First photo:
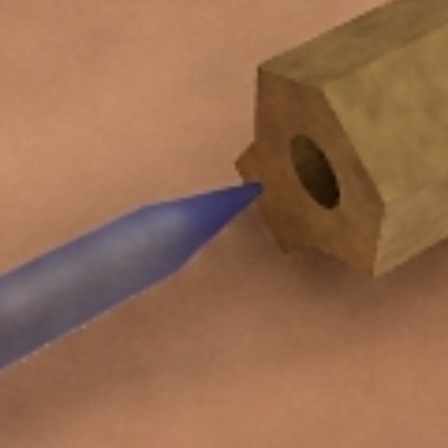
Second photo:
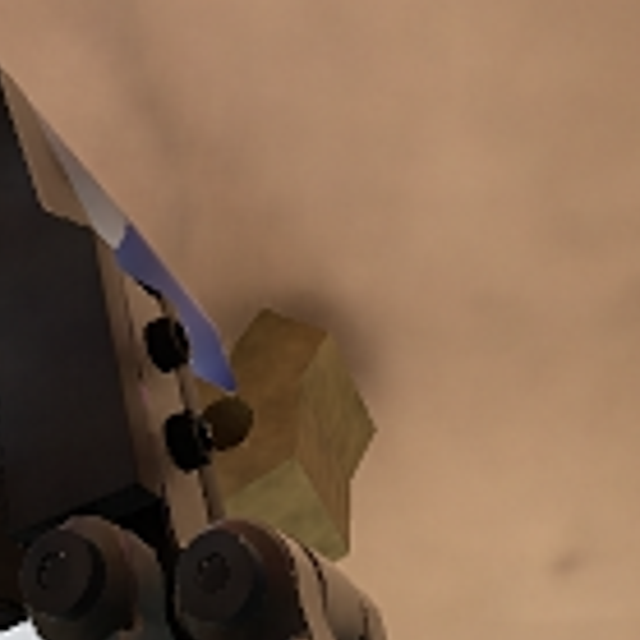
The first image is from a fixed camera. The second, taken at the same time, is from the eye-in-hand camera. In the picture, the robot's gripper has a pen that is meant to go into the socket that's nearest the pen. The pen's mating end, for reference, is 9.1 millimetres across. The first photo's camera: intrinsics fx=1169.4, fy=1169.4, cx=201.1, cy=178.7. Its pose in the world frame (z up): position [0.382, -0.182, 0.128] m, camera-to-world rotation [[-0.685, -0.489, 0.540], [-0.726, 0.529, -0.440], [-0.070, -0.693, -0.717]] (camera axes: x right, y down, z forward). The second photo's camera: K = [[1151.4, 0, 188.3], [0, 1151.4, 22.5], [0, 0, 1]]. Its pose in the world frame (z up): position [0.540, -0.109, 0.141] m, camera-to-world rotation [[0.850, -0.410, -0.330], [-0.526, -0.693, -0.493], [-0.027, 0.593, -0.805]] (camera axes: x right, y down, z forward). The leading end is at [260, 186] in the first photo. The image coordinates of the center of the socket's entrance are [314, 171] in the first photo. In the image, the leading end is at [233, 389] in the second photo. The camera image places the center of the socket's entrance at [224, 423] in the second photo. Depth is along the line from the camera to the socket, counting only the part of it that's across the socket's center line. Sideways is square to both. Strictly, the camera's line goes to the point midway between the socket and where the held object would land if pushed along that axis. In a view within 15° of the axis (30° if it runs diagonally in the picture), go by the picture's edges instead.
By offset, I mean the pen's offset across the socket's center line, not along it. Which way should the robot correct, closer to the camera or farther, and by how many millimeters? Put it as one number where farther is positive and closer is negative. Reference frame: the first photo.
-4.0 mm
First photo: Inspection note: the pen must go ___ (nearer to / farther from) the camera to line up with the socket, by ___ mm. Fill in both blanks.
Nearer to, 4.0 mm
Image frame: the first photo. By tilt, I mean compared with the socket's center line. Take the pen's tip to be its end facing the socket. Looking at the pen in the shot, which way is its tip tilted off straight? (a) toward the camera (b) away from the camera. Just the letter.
b
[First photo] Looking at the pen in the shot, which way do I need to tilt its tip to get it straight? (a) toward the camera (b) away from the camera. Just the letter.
a
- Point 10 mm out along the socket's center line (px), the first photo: [247, 206]
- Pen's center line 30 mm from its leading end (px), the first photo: [58, 292]
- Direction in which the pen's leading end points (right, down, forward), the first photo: [0.79, -0.40, 0.46]
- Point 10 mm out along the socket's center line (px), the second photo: [204, 389]
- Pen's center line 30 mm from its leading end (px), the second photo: [152, 297]
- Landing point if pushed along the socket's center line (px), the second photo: [244, 408]
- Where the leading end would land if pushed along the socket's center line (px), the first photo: [297, 167]
